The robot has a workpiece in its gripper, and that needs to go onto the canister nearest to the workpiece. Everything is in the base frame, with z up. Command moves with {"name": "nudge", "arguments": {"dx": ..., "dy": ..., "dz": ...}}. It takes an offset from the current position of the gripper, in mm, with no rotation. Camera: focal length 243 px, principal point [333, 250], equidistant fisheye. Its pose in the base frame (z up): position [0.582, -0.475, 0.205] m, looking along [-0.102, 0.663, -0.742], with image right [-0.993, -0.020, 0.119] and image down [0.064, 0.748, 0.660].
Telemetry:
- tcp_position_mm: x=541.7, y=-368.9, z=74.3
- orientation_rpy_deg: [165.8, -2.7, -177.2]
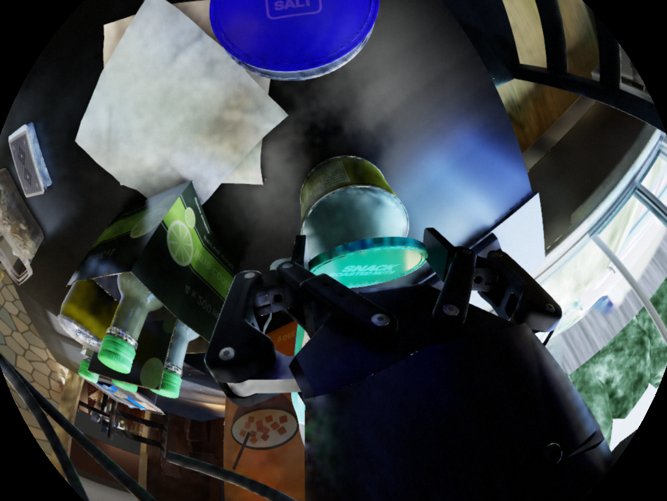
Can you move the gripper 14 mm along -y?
{"name": "nudge", "arguments": {"dx": 0.0, "dy": -14.0, "dz": 0.0}}

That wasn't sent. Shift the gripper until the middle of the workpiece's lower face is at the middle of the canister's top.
{"name": "nudge", "arguments": {"dx": 2.7, "dy": -5.8, "dz": -24.9}}
